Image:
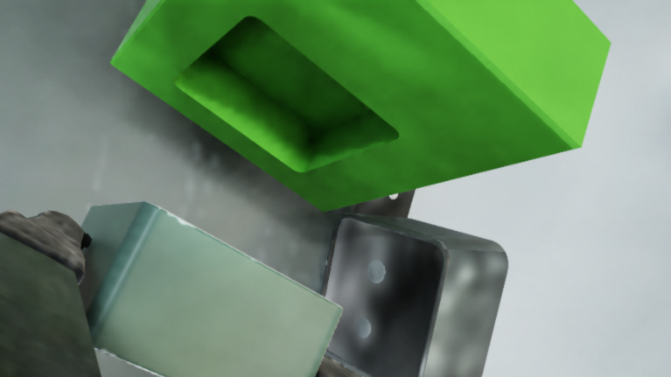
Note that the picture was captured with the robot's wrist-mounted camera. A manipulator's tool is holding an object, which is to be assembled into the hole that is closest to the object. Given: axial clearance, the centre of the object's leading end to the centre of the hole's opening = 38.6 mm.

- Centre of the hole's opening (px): (279, 107)
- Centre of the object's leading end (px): (210, 252)
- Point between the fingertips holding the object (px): (176, 294)
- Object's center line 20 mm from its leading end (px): (159, 359)
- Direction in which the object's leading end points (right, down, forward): [0.41, -0.90, 0.16]
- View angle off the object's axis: 82 degrees
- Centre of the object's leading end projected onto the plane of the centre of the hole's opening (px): (293, 78)
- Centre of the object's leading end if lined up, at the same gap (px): (202, 268)
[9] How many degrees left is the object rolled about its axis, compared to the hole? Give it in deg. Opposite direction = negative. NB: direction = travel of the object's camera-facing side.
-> -2
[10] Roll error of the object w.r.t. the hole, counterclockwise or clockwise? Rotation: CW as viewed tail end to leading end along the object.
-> Clockwise
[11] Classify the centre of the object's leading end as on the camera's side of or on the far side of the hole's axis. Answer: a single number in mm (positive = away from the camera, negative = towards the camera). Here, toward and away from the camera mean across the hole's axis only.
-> -11.8
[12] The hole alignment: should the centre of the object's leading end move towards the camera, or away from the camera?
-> Away
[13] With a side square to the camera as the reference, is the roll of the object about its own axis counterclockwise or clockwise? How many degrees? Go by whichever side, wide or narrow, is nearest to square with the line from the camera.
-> Clockwise, 22 degrees
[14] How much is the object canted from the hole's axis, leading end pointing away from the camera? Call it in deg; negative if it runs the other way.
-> -9
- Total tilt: 9 degrees
